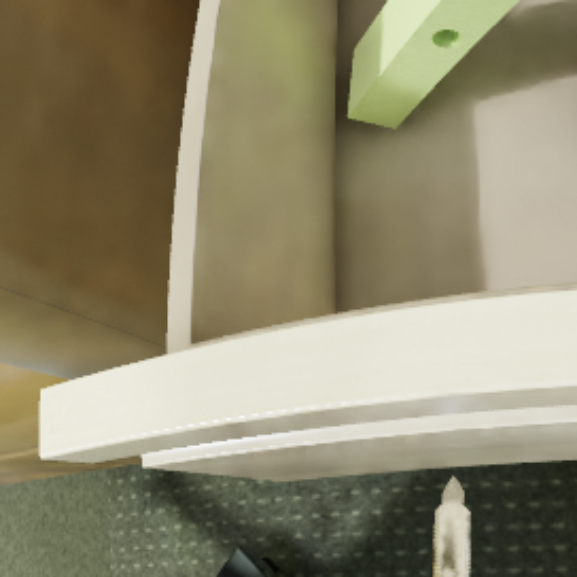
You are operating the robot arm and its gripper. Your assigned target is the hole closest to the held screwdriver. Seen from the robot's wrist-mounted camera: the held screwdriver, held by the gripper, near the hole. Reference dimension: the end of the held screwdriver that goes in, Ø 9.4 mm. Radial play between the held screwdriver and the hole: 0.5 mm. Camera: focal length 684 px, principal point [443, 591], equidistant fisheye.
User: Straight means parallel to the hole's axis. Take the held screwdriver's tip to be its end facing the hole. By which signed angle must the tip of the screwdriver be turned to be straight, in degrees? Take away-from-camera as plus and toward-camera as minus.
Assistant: -29°
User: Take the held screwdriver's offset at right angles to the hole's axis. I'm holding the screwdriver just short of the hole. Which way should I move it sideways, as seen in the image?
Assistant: Left.
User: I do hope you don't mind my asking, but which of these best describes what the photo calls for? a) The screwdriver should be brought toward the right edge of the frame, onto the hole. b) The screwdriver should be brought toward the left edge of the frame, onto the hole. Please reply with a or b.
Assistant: b
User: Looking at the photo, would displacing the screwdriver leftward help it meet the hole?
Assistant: Yes
